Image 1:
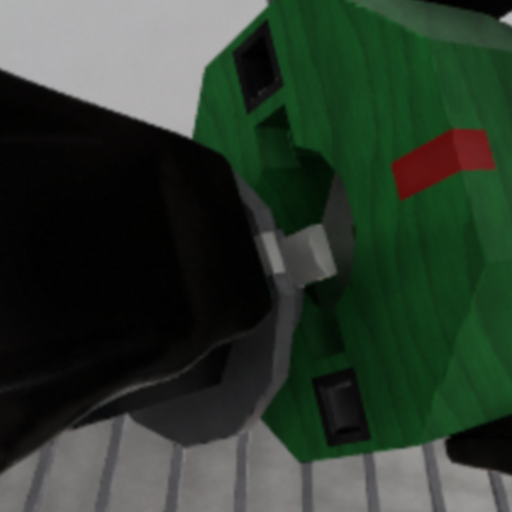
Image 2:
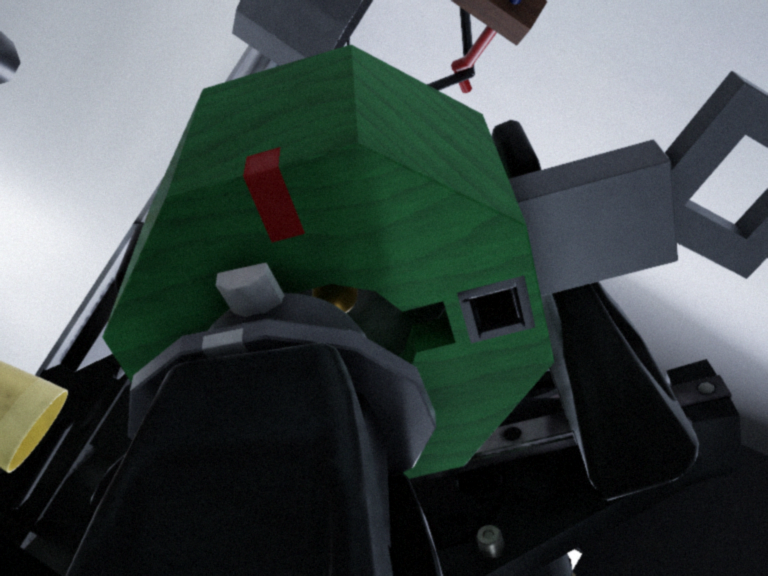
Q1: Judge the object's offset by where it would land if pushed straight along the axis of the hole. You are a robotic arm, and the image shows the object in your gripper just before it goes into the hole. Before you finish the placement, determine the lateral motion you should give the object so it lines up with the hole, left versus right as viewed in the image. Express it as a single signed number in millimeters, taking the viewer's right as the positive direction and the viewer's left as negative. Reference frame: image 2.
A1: +7 mm
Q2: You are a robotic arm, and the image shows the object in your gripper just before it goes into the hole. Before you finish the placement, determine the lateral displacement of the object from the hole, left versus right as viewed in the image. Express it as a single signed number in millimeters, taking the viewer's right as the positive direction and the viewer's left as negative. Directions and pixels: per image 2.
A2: -7 mm
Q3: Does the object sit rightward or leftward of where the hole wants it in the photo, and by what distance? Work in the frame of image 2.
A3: Leftward, 7 mm
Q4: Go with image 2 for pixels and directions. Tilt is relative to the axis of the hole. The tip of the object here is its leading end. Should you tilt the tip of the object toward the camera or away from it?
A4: away
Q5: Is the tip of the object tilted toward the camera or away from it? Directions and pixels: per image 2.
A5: toward
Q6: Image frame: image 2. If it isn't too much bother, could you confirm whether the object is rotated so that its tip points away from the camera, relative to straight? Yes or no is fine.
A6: No
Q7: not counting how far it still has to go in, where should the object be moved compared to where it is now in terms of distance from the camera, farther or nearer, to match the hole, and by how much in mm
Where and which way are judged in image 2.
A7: farther, 6 mm
